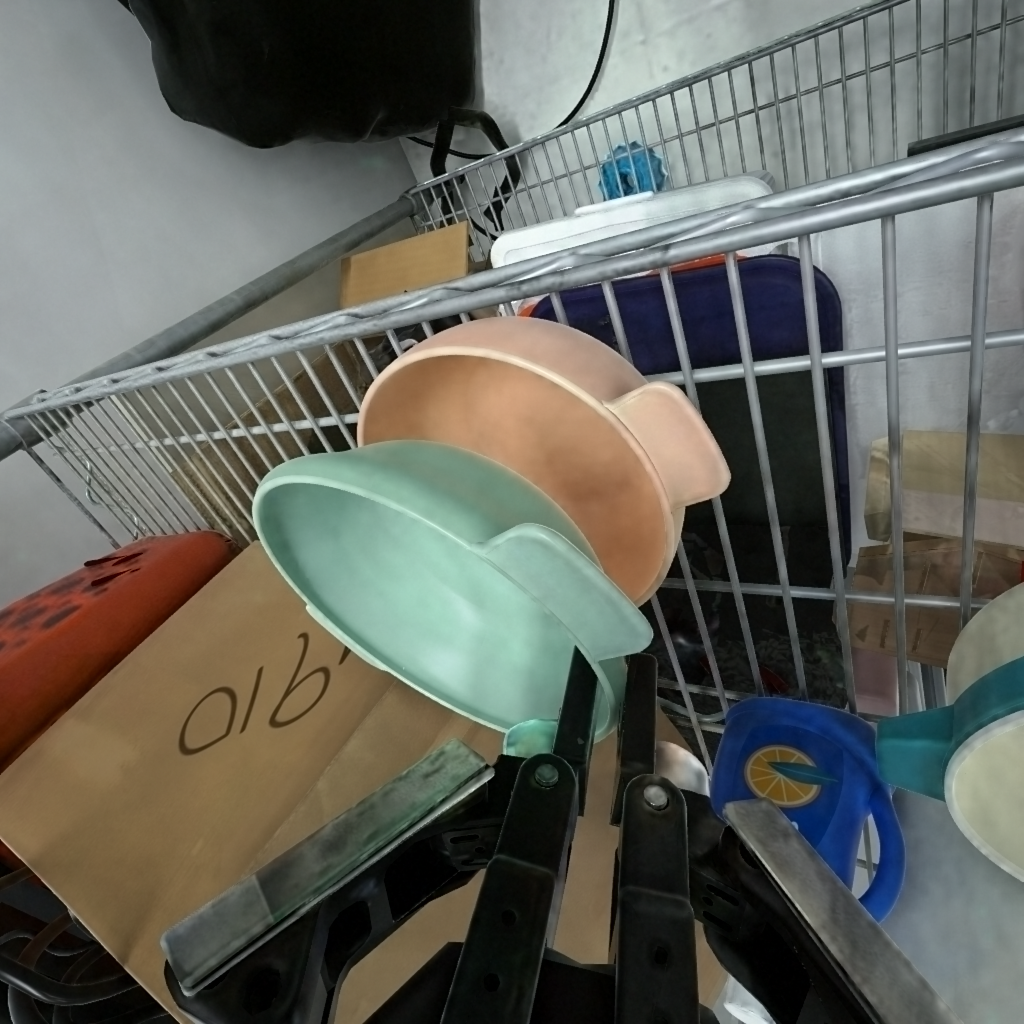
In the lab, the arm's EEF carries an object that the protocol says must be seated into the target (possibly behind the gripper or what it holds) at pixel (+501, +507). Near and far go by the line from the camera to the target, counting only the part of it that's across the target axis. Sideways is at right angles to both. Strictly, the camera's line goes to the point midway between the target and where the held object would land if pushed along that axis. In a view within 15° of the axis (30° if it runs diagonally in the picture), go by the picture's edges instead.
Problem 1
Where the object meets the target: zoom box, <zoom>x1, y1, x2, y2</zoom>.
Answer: <zoom>300, 200, 840, 740</zoom>
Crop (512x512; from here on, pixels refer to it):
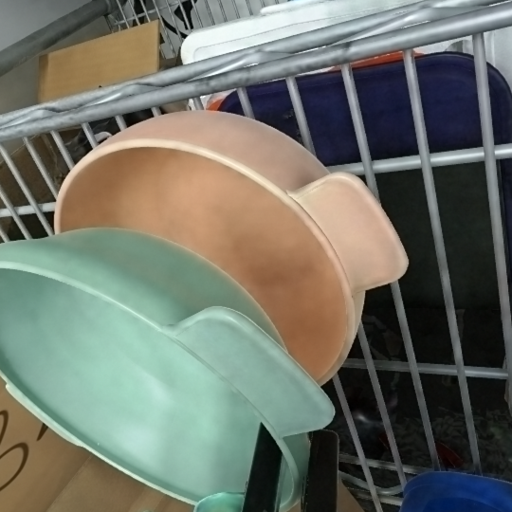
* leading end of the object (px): [177, 317]
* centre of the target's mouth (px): [191, 291]
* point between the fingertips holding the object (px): [296, 452]
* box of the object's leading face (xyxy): [79, 226, 285, 391]
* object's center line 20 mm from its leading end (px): [146, 362]
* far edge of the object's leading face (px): [148, 357]
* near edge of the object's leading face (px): [218, 261]
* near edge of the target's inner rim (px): [264, 188]
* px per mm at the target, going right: 2.7
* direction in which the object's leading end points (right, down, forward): [0.47, -0.70, 0.53]
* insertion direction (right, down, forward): [0.44, -0.63, 0.64]
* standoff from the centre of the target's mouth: 17.4 mm
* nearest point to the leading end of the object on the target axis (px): [168, 323]
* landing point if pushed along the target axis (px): [199, 286]
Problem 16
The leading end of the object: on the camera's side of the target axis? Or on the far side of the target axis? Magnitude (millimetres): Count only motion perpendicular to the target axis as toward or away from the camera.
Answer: 5.5 mm to the camera's side
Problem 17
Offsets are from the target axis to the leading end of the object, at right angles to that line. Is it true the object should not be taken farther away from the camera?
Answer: No
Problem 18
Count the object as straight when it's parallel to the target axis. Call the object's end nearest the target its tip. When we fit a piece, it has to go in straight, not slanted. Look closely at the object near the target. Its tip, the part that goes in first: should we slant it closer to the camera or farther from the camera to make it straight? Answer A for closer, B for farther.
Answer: B
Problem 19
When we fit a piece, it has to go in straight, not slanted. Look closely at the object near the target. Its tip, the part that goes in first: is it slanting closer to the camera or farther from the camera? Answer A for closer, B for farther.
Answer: A
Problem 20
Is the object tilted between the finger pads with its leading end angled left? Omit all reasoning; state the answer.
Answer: no
